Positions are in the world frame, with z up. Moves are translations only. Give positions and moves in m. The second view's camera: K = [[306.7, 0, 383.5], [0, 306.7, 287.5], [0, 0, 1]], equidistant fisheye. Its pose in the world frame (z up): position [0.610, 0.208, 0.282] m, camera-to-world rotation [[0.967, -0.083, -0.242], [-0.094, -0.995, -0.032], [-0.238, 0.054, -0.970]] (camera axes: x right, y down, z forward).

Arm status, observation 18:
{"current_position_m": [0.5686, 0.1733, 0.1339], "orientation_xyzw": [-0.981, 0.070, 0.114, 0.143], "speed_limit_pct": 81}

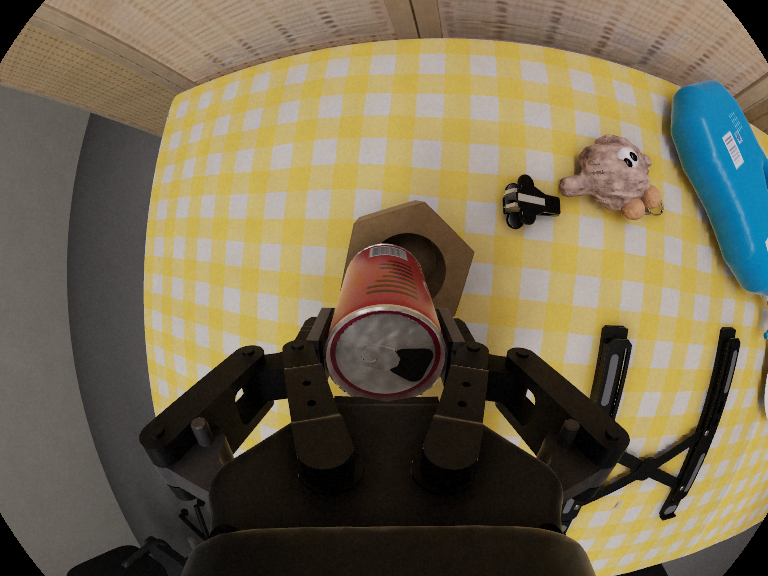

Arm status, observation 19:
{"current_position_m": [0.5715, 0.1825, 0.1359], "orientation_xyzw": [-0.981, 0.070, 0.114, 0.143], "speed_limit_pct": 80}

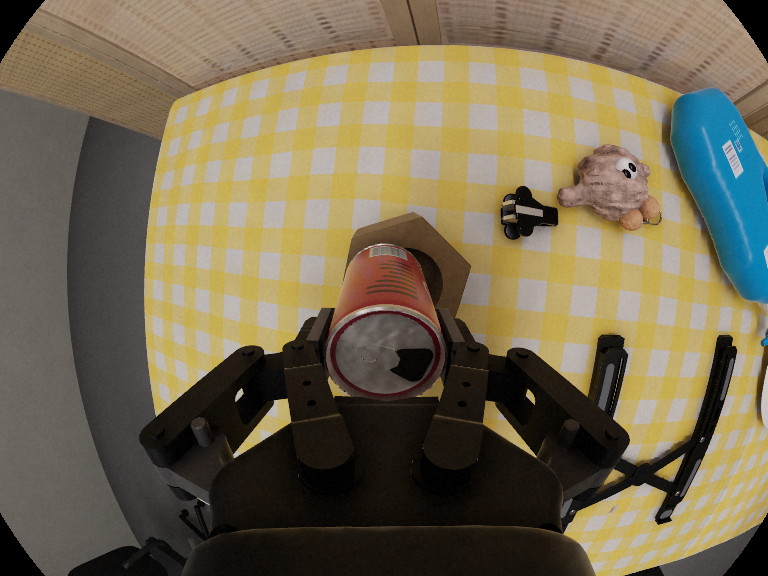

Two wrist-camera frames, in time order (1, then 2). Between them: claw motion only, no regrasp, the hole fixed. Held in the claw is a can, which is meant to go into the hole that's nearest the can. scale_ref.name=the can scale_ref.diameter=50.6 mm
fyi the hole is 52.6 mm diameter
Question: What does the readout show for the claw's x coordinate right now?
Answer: 0.5715
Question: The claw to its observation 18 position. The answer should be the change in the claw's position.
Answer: [-0.0029, -0.0092, -0.0020]
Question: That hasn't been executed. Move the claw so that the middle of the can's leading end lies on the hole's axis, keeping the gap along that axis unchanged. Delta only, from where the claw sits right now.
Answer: [0.0125, -0.0070, -0.0049]
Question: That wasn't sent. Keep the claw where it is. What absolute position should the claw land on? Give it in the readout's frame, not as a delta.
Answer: [0.5715, 0.1825, 0.1359]
